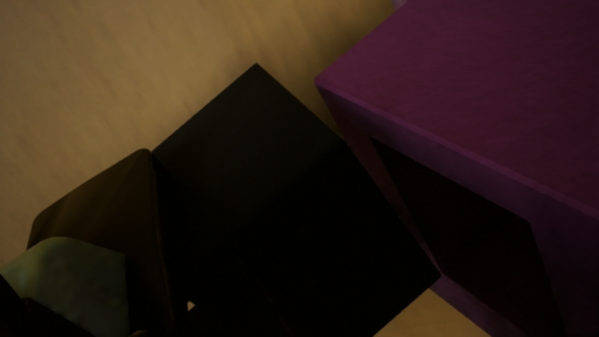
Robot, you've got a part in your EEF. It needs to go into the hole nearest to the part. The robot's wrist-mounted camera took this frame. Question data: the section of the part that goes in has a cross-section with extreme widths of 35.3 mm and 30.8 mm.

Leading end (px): (350, 167)
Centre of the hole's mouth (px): (472, 252)
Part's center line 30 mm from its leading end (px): (211, 289)
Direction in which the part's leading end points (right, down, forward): [0.75, -0.66, 0.03]
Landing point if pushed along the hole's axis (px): (370, 150)
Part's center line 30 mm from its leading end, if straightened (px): (207, 291)
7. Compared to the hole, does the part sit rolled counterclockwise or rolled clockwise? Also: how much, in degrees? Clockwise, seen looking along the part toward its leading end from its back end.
Clockwise, 1 deg
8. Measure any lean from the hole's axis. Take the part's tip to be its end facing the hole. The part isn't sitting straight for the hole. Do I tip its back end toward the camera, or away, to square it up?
Toward
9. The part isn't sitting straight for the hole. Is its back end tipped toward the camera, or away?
Away
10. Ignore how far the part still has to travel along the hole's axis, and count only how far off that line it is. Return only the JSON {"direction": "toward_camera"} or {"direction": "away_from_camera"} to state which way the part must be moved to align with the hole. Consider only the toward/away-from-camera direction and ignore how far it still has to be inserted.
{"direction": "toward_camera"}
